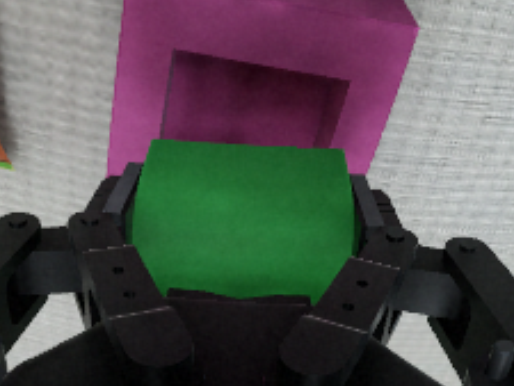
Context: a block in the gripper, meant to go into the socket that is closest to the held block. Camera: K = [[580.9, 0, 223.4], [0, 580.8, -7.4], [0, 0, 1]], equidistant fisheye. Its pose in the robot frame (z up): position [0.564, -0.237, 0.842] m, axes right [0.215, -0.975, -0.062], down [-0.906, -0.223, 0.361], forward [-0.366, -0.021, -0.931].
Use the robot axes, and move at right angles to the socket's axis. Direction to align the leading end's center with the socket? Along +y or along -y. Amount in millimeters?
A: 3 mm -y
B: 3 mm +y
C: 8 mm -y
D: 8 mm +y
B

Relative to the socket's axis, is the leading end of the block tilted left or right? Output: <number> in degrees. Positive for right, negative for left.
0

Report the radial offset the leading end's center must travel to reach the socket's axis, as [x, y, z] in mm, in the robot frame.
[13.4, 3.4, 0.0]

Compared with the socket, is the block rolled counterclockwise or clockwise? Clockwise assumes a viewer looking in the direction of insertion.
counterclockwise

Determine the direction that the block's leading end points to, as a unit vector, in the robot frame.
[-0.04, -0.01, -1.00]

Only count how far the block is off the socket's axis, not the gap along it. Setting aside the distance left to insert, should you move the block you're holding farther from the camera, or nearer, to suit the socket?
Nearer

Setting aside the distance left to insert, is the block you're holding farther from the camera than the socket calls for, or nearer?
Farther

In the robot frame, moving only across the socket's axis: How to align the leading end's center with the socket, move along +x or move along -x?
+x

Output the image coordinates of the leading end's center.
[243, 217]

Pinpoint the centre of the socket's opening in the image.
[245, 138]

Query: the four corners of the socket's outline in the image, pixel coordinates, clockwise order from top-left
[172, 48], [351, 80], [306, 212], [151, 186]

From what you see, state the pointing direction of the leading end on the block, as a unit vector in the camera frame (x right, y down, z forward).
[0.06, -0.33, 0.94]

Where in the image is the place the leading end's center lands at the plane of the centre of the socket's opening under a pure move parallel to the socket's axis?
[245, 166]

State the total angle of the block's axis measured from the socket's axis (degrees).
2°
